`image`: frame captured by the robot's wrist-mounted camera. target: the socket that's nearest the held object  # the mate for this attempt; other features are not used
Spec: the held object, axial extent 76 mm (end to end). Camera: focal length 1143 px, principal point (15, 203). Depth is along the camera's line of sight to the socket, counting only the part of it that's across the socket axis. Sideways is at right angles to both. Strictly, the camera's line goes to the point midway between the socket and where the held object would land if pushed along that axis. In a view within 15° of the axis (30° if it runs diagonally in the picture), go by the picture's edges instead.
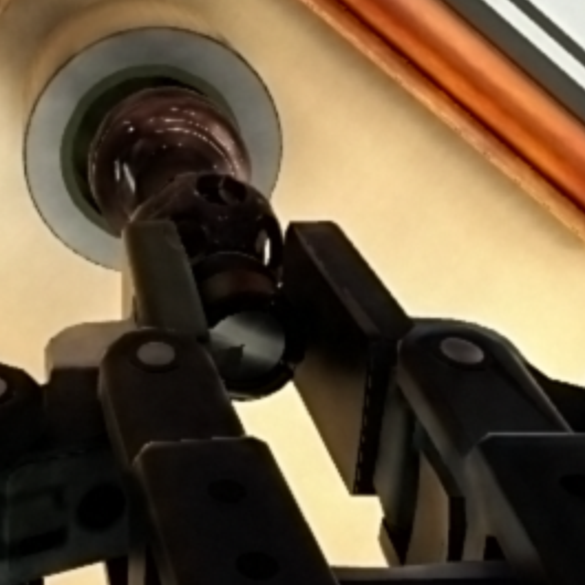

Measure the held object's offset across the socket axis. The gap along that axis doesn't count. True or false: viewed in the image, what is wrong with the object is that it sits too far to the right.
True
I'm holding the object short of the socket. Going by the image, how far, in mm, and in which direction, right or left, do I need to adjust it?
1.9 mm, left
